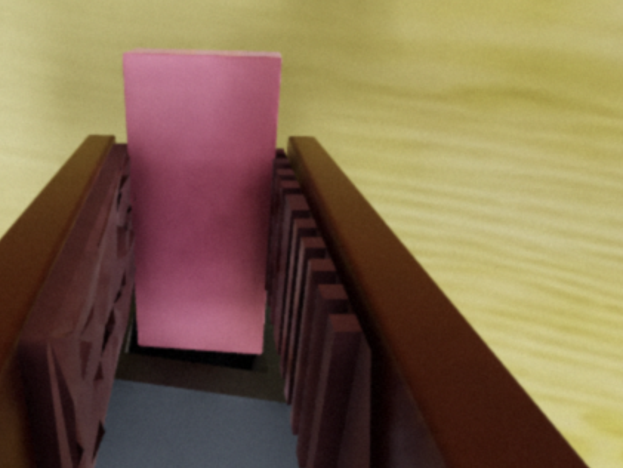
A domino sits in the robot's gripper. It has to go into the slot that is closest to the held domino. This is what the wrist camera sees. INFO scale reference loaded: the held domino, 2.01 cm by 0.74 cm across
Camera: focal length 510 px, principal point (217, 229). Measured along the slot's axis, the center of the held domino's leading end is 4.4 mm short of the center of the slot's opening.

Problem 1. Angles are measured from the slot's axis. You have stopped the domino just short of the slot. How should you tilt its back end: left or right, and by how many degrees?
Right, 9.9°
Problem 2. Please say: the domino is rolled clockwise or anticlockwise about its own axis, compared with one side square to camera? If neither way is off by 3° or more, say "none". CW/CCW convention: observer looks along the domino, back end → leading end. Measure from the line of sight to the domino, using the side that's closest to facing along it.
clockwise
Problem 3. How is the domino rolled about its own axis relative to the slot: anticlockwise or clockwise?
clockwise
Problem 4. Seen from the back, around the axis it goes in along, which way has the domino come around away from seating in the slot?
Clockwise
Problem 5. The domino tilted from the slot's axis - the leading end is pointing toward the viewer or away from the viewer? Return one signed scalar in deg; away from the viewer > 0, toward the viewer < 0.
1.1
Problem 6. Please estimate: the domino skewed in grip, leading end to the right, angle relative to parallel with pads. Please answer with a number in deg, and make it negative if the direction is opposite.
-0.2
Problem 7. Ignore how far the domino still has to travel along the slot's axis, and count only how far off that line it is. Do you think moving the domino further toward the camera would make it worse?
Yes
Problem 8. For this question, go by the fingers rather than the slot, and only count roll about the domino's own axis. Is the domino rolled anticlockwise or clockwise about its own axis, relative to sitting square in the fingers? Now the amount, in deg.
clockwise, 6.7°
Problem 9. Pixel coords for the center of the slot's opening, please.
(198, 341)
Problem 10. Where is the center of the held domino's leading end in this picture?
(201, 337)
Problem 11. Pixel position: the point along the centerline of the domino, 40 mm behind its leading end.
(203, 92)
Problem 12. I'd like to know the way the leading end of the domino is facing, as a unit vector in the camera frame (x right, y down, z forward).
[-0.02, 0.91, 0.41]
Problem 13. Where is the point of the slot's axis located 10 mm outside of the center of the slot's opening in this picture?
(208, 294)
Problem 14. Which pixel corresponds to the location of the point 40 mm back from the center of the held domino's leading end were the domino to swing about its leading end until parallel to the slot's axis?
(255, 98)
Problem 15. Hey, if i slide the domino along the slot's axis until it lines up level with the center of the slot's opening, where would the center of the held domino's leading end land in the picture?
(197, 357)
